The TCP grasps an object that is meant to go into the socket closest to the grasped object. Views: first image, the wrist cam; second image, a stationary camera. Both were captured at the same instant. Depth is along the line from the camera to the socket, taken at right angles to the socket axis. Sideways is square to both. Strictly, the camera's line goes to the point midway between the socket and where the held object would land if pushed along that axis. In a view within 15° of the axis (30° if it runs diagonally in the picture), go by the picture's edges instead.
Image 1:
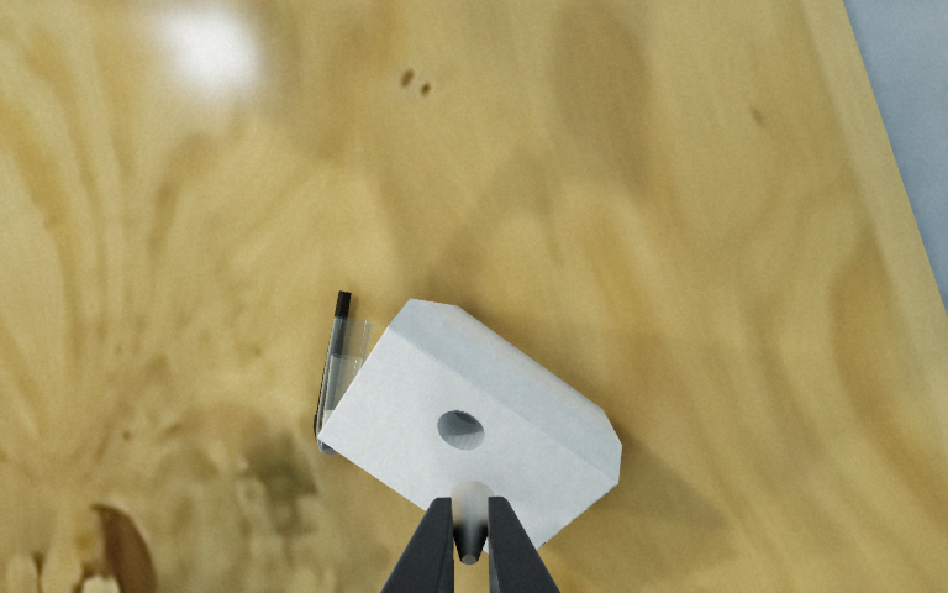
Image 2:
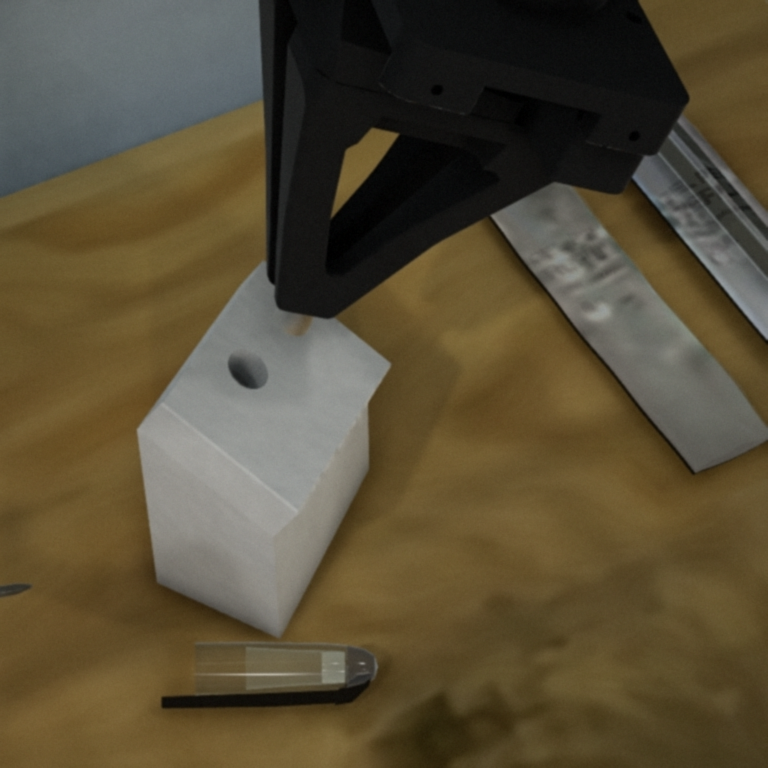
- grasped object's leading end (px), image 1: [472, 498]
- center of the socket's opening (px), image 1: [460, 430]
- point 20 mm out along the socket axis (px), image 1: [428, 502]
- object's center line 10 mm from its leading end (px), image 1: [470, 539]
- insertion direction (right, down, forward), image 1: [0.28, -0.46, 0.85]
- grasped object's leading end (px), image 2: [290, 322]
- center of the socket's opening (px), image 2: [248, 369]
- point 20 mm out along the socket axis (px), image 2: [289, 325]
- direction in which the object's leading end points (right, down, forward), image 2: [-0.41, 0.70, 0.59]
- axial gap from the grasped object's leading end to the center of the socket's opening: 13.1 mm
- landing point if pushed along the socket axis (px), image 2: [263, 350]
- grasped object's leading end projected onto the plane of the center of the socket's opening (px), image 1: [489, 452]
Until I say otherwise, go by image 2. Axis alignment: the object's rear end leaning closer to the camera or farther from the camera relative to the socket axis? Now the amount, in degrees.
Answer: farther, 9°
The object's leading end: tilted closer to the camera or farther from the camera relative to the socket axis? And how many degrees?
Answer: closer, 9°
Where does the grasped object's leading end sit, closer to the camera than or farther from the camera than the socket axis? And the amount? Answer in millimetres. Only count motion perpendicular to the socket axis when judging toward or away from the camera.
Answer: farther, 7.6 mm
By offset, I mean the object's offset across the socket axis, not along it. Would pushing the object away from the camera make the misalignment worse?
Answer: Yes
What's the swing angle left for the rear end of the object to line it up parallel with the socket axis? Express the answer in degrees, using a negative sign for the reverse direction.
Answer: -12
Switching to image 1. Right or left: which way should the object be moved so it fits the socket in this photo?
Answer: left
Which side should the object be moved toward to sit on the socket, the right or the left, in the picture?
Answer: left
